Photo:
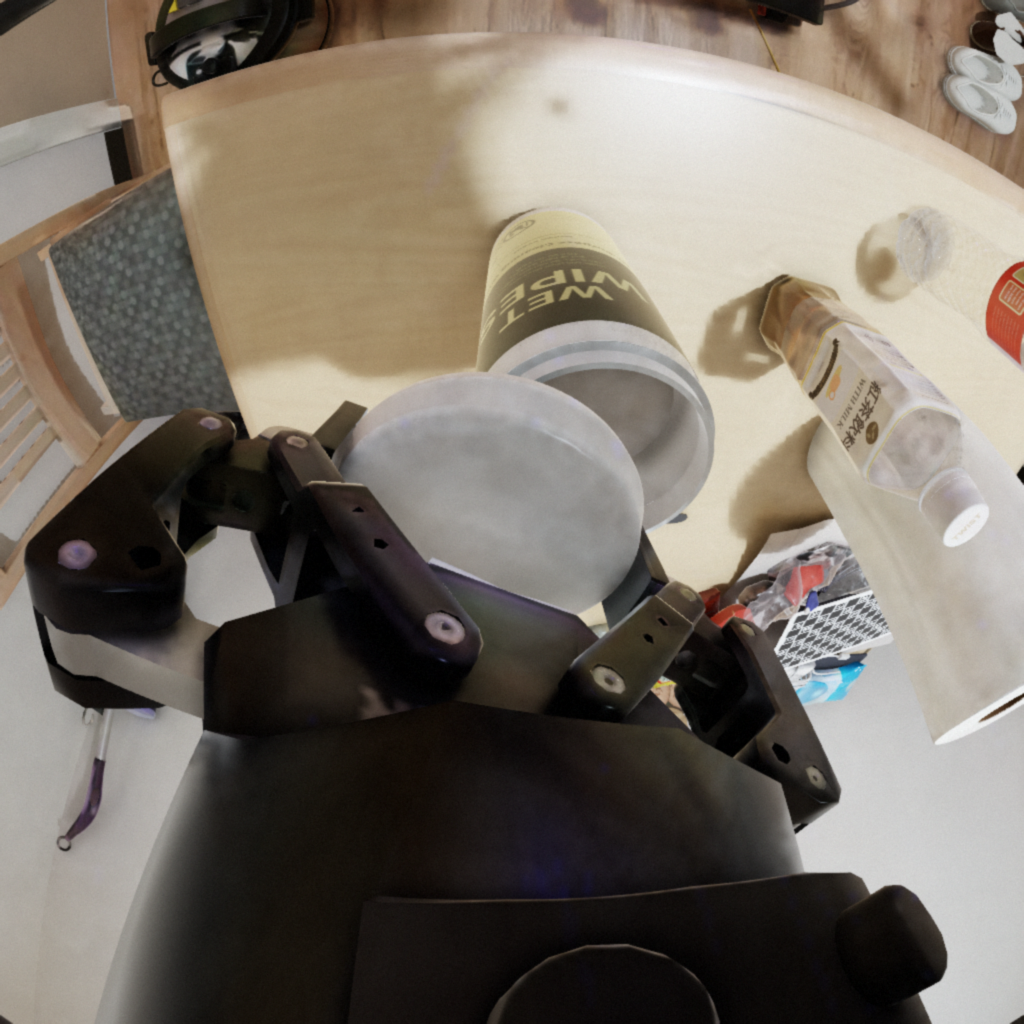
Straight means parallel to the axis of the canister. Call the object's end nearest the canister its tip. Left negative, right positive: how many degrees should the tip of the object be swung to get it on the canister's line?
-5°
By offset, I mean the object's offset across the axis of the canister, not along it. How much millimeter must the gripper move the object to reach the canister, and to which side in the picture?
33.3 mm to the right
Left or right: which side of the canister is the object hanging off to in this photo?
left
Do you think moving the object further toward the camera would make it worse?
Yes
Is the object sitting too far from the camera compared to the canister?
No
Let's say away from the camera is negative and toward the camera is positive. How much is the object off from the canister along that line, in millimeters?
+8.0 mm
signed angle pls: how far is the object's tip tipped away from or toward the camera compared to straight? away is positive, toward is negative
+3°
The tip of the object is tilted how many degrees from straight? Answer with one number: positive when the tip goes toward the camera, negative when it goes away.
-3°
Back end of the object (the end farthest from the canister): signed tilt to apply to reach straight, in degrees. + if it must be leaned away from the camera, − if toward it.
3°
